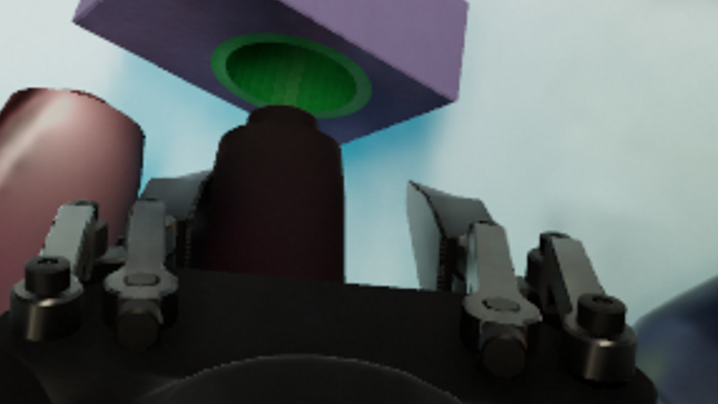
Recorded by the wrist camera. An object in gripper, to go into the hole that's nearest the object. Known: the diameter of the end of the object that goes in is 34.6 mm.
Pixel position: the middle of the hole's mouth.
(290, 78)
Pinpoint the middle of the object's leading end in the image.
(282, 118)
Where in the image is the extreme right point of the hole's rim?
(356, 94)
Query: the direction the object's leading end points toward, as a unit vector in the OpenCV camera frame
[0.07, -0.83, 0.55]
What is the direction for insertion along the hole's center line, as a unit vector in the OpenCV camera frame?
[0.21, -0.82, 0.53]
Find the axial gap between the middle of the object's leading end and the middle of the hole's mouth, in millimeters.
12
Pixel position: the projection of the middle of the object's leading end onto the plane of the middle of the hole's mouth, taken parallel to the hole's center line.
(291, 79)
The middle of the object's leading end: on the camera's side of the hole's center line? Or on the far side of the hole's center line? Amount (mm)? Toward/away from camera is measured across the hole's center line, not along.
0 mm
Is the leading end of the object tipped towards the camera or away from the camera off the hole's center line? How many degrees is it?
1° away
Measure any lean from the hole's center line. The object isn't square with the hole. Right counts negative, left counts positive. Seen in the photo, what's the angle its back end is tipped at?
-8°
